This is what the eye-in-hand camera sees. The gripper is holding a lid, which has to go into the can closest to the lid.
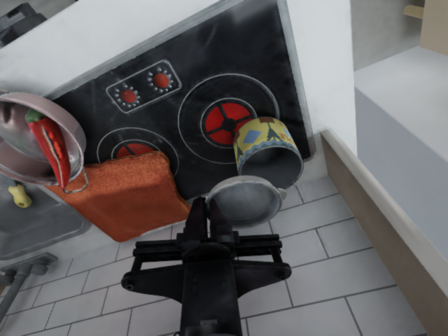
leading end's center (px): [241, 198]
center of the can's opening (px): [271, 171]
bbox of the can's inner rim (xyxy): [240, 147, 301, 192]
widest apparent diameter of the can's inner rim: 62 px
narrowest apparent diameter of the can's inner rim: 43 px
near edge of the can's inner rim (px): [266, 148]
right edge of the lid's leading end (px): [275, 191]
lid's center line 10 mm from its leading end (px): [243, 208]
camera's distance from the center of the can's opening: 23.1 cm
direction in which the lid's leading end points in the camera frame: [-0.07, -0.69, 0.72]
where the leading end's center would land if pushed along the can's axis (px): [237, 172]
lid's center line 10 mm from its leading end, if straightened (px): [243, 208]

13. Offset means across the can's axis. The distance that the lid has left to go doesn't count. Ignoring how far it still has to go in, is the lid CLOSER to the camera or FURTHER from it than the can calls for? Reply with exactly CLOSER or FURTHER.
CLOSER

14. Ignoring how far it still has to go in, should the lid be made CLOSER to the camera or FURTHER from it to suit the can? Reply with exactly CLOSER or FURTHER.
FURTHER
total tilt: 3.1°
